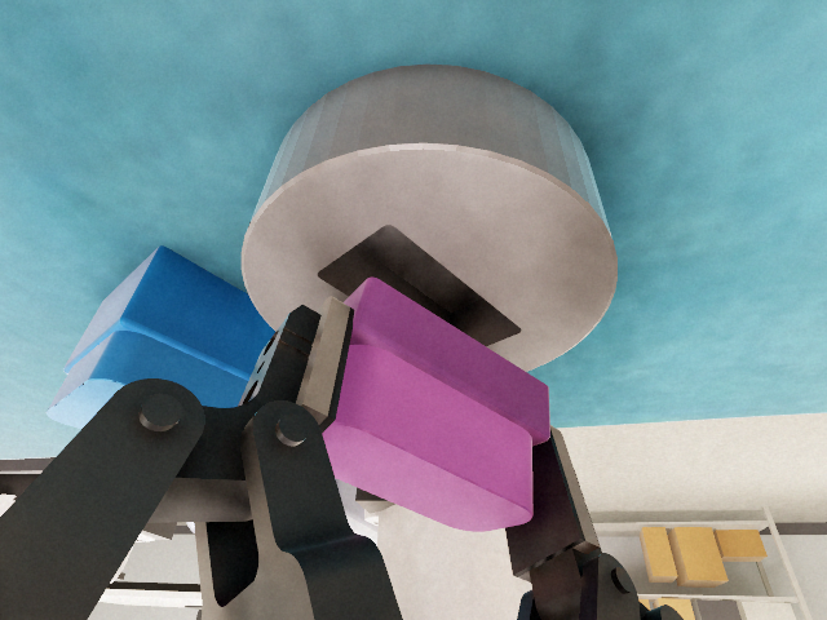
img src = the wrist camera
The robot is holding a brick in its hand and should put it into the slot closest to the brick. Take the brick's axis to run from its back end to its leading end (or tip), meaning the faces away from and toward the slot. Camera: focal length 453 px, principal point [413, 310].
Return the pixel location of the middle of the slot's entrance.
[425, 304]

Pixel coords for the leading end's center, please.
[434, 358]

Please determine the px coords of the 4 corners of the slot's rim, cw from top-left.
[314, 274], [389, 222], [524, 331], [450, 361]

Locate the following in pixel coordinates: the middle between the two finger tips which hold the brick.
[433, 389]

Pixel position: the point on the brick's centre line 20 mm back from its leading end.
[424, 418]

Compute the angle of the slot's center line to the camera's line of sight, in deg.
52°

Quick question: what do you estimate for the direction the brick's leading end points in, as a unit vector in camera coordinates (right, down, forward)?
[0.16, -0.73, 0.66]

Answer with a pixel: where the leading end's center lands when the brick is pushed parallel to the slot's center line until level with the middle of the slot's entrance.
[435, 303]

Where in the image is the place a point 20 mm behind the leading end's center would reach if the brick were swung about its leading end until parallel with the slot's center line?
[432, 422]

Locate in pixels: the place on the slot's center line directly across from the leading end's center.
[423, 359]

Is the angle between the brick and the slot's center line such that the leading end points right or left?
right

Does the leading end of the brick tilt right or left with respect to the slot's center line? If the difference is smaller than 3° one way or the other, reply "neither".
right

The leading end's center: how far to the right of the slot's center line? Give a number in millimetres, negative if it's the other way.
3.2

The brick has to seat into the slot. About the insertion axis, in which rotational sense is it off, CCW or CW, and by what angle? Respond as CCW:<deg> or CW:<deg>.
CCW:11

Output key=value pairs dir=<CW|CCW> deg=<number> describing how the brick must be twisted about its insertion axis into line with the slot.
dir=CW deg=11

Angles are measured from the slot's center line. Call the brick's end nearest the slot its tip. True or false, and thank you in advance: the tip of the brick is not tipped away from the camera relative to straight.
False

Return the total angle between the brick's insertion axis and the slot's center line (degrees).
8°
